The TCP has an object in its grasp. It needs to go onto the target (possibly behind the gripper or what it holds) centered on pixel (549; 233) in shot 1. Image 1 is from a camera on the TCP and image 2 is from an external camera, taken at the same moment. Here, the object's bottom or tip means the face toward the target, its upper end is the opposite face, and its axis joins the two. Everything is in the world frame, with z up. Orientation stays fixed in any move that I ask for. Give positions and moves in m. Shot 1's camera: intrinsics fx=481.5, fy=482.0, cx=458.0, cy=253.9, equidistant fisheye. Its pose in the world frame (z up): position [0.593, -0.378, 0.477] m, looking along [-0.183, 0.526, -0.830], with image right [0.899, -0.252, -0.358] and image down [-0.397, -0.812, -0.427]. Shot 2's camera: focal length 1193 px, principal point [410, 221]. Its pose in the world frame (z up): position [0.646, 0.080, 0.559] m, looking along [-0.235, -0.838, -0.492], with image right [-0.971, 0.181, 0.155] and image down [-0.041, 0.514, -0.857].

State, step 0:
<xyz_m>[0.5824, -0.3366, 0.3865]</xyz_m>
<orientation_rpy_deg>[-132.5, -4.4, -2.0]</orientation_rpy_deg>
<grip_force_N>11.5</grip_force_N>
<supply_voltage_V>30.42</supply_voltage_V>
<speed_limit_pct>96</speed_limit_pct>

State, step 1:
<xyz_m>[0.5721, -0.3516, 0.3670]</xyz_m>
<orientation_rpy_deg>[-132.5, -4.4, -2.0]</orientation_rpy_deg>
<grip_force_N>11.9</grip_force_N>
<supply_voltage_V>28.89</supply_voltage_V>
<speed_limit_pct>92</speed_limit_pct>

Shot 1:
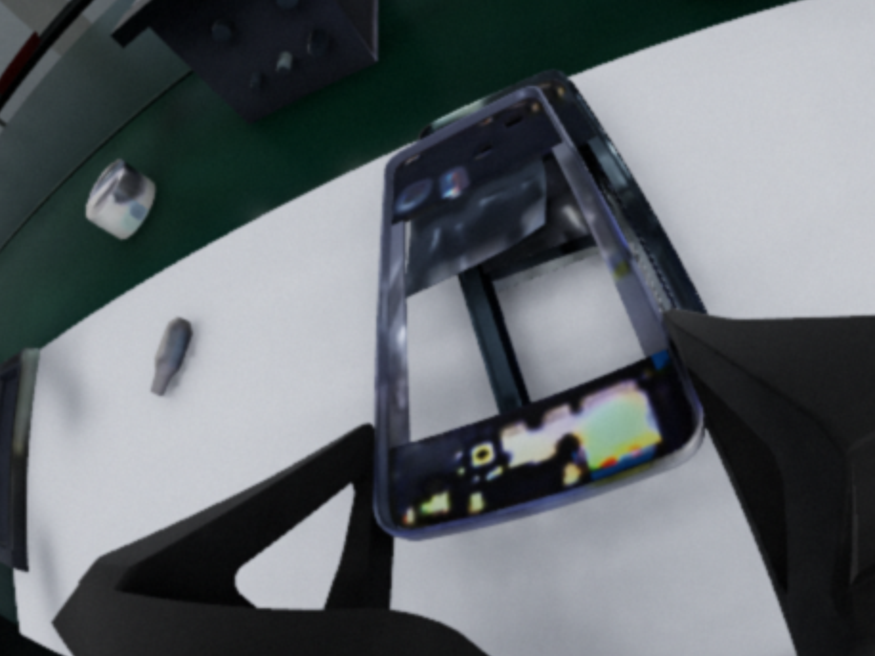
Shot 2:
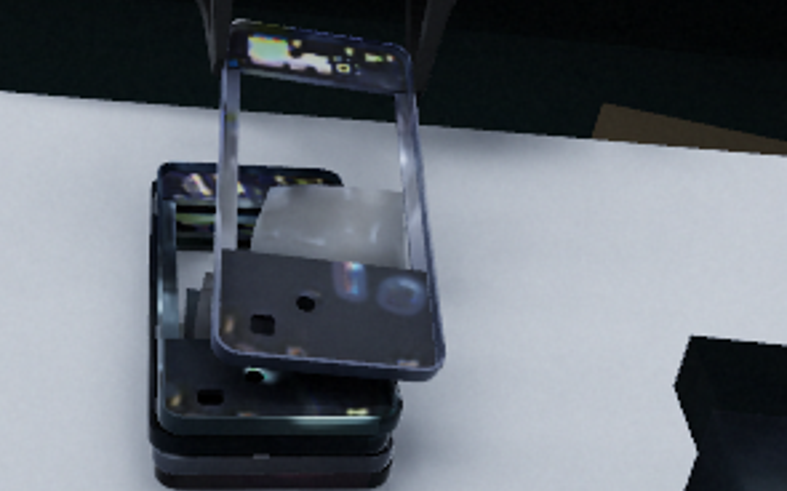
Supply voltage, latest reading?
28.89 V
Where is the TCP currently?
[0.5721, -0.3516, 0.3670]
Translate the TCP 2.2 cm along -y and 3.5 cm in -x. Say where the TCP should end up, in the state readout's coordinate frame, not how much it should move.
[0.5371, -0.3736, 0.3670]
